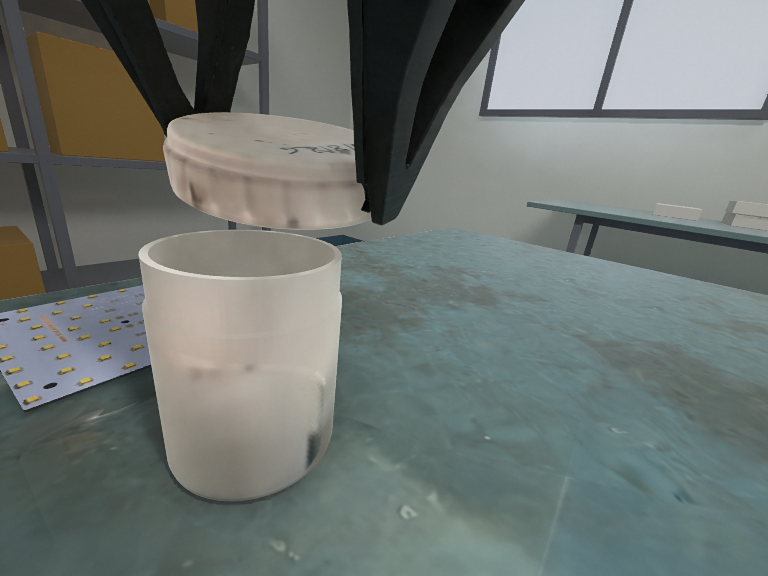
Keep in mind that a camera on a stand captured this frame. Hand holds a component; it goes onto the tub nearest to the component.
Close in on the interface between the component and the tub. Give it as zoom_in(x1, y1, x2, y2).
zoom_in(50, 0, 450, 400)
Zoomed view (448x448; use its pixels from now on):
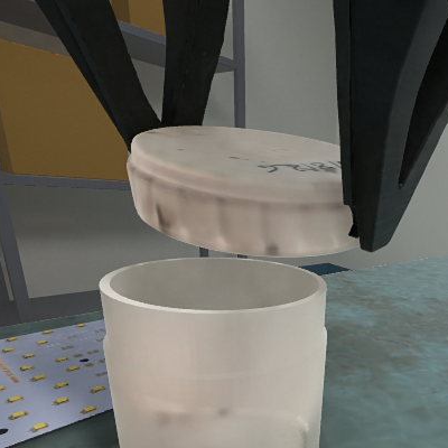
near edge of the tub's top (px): (217, 314)
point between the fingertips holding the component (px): (259, 202)
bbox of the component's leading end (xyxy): [136, 179, 380, 258]
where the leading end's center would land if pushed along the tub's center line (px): (267, 271)
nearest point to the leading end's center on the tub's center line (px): (221, 210)
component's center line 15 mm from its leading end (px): (268, 152)
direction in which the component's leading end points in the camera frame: [-0.16, 0.83, 0.54]
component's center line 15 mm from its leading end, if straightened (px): (268, 151)
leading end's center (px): (268, 210)

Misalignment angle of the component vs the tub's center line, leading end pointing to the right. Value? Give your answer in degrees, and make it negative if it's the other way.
0.7
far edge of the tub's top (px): (228, 257)

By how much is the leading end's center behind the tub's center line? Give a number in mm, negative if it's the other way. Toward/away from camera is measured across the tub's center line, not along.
9
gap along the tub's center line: 17 mm

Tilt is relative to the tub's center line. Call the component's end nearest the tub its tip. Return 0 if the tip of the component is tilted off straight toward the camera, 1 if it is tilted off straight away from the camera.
1

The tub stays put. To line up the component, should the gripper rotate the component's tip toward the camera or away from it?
Rotate the tip 12.8° toward the camera.
